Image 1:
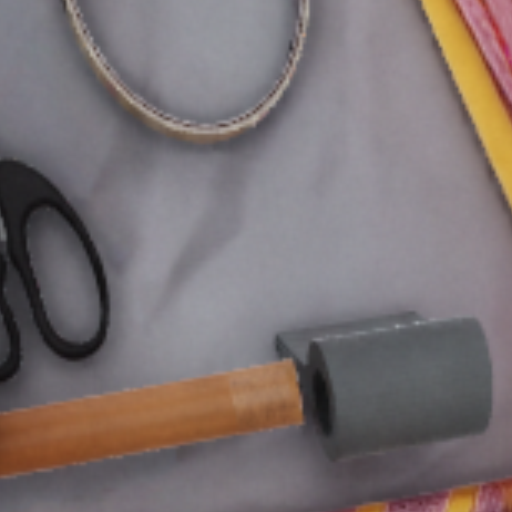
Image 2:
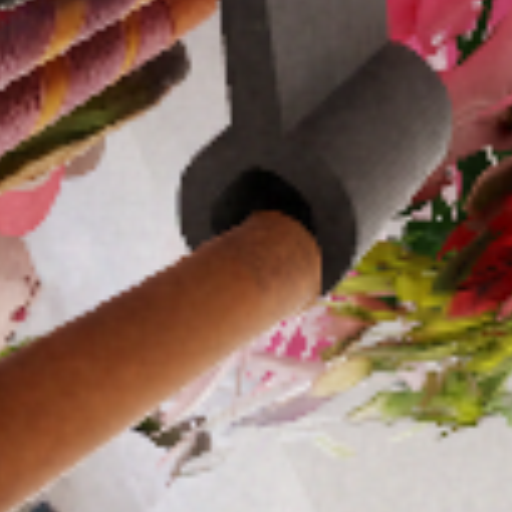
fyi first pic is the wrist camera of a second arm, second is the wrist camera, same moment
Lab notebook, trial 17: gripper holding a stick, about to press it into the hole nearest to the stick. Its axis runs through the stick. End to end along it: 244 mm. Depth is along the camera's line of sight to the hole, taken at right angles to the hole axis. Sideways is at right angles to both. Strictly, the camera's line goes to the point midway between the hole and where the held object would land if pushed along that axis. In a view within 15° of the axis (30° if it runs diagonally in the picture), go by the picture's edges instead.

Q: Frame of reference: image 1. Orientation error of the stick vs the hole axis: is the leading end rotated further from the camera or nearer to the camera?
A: Nearer
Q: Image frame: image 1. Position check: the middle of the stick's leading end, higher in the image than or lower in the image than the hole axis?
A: Higher
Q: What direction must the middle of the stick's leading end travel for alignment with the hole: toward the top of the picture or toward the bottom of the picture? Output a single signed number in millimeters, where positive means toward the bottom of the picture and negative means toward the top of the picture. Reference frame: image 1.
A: +4.3
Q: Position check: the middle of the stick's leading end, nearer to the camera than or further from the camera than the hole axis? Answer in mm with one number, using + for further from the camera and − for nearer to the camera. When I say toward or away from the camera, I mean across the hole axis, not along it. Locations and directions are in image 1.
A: -5.3
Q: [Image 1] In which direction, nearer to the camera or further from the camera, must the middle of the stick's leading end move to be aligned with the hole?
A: Further
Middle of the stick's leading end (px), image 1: [299, 391]
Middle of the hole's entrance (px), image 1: [322, 402]
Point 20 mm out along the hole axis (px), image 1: [266, 412]
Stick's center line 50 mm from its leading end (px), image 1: [153, 418]
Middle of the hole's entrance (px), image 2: [263, 222]
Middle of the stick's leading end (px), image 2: [276, 263]
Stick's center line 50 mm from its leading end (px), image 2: [120, 361]
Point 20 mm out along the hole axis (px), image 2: [216, 269]
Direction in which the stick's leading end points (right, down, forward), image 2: [0.62, -0.32, 0.71]
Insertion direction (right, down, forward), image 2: [0.56, -0.46, 0.69]
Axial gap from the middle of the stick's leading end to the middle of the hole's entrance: 8.7 mm
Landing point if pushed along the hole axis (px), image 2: [294, 243]
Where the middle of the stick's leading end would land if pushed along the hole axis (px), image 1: [323, 387]
